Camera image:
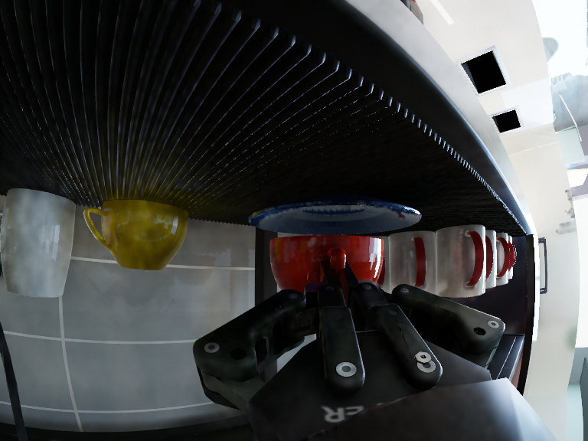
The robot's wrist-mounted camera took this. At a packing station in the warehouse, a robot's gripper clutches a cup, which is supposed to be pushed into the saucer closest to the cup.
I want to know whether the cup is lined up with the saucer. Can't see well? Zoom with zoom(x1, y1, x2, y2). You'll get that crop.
zoom(120, 60, 480, 420)
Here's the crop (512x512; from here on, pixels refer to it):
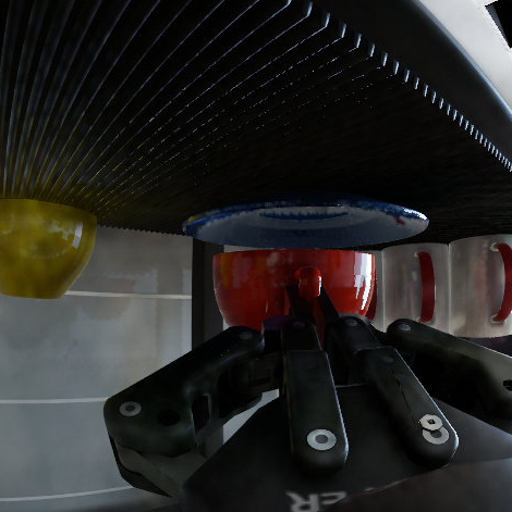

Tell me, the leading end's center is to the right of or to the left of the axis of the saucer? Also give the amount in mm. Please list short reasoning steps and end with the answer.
Leading end at [293, 257], saucer at [302, 232]
Gap along the axis ≈ 14.5 mm
Pushed straight in, it lands at [293, 232]
Its miss has a component of 9.2 px left
Scale that way ≈ 1.69 px/mm
Offset = 9.2 / 1.69 = 5.4 mm
So: Left, 5.4 mm

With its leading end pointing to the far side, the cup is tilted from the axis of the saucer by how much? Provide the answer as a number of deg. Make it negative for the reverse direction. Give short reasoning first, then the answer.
If it were straight, the cup would be seen about 85° from end-on
It's seen about 85° from end-on
Its rear end leans 85 - 85 = 0°
So: 0

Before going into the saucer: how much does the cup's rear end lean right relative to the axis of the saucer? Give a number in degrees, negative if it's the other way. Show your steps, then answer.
Leading end at [293, 257]
10 mm back along its center line: [293, 274]
If it were straight, that would be at [294, 274]
The difference has a component of 0.3 px left
At about 1.71 px/mm, that's 0.3 / 1.71 = 0.2 mm
Its rear end leans asin(0.2 / 10) = 1° that way, so its leading end points right
So: -1
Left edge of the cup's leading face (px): [215, 257]
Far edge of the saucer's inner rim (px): [301, 246]
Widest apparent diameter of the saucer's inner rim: 229 px
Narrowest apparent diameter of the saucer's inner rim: 39 px
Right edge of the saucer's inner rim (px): [412, 229]
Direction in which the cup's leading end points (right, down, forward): [0.01, -0.99, 0.17]
